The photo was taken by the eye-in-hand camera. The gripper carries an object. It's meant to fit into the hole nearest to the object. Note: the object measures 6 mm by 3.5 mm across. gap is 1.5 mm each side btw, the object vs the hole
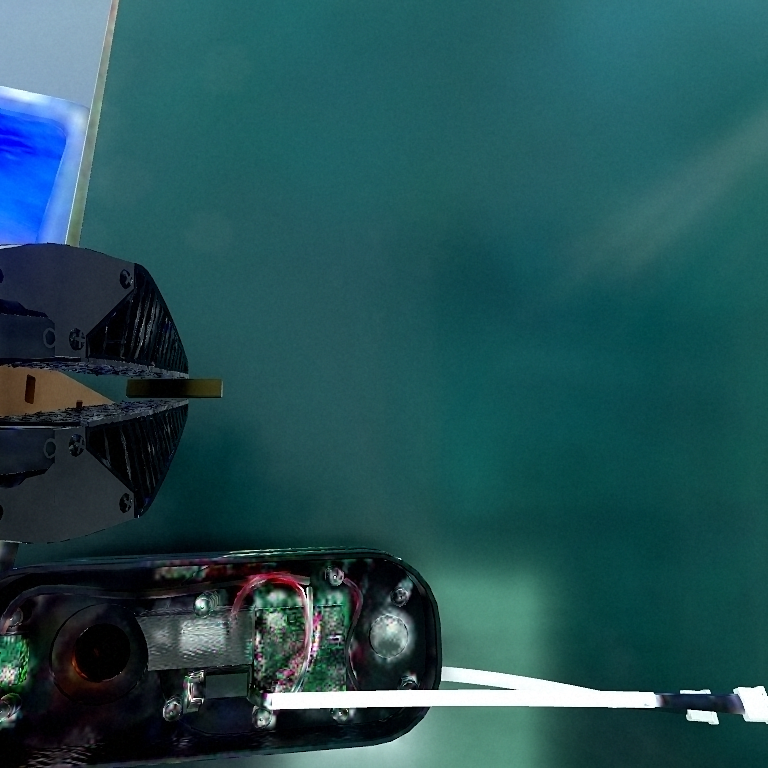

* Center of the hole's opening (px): [30, 389]
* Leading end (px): [127, 388]
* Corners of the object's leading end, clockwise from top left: [126, 378], [129, 380], [128, 398], [125, 396]
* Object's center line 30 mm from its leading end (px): [222, 388]
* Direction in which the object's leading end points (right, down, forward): [-0.99, 0.00, -0.14]
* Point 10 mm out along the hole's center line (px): [62, 389]
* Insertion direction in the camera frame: [-0.99, 0.00, -0.13]
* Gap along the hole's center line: 31.1 mm
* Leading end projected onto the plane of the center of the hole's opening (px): [25, 388]
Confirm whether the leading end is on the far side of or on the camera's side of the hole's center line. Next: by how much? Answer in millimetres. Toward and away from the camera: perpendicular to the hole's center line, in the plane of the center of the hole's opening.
Camera's side, 3.3 mm
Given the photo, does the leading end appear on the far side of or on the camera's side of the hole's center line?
Camera's side
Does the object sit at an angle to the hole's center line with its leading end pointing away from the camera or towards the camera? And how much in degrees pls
Towards, 0.3°
